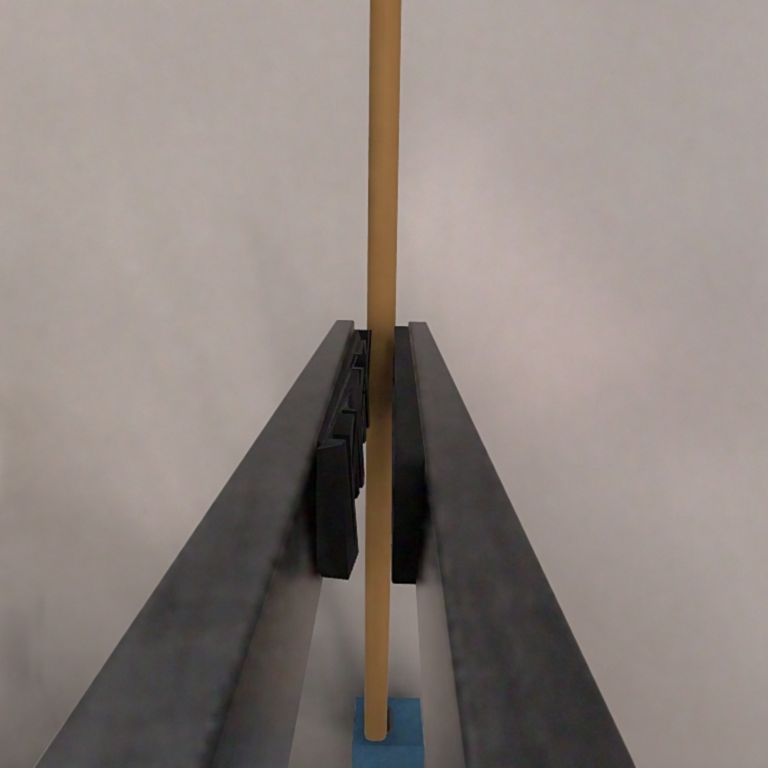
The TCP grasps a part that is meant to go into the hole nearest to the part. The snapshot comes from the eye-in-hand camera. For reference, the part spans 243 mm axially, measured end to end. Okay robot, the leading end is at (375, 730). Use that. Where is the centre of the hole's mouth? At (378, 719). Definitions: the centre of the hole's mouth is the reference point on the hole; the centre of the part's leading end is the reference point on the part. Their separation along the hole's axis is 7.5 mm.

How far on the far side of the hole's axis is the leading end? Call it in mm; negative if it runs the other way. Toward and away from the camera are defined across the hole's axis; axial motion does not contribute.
-10.1
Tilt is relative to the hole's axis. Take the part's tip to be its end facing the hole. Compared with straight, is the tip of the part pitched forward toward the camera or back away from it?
The tip is pitched back away from the camera.
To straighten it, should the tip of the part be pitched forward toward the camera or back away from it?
The tip should be pitched forward toward the camera.
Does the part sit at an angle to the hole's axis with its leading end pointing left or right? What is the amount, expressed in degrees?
0°
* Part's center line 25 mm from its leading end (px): (376, 672)
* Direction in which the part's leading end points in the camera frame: [-0.02, 0.96, 0.29]
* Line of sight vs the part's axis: 31°
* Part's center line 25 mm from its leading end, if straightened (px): (376, 660)
